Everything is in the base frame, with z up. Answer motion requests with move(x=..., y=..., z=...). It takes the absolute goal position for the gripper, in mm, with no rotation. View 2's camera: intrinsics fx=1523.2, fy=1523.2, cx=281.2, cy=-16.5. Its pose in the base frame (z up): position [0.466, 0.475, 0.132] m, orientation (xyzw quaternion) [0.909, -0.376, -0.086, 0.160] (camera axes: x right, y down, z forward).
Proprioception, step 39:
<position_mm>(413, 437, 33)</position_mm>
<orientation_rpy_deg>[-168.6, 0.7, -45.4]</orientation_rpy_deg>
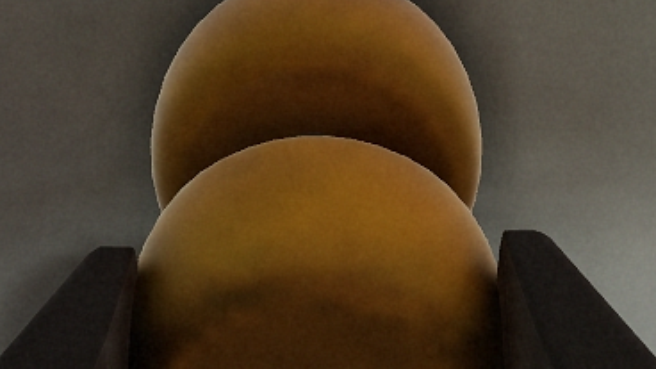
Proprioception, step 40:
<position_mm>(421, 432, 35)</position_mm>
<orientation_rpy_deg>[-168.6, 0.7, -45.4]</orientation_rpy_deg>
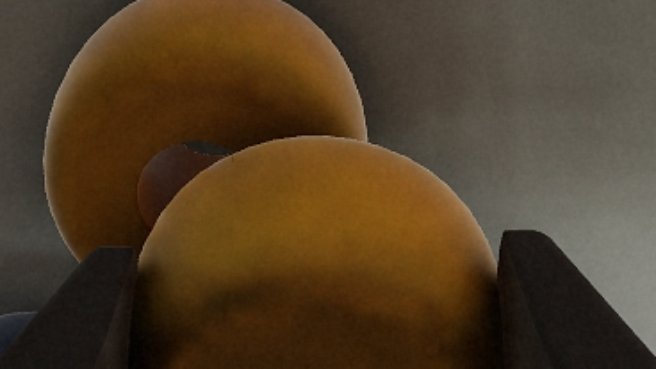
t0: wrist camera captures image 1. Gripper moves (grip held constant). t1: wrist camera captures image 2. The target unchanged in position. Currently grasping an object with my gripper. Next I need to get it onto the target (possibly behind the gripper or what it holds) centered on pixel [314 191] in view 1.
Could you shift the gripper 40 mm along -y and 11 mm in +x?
move(x=432, y=392, z=35)

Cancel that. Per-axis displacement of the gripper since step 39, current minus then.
(8, -5, 2)
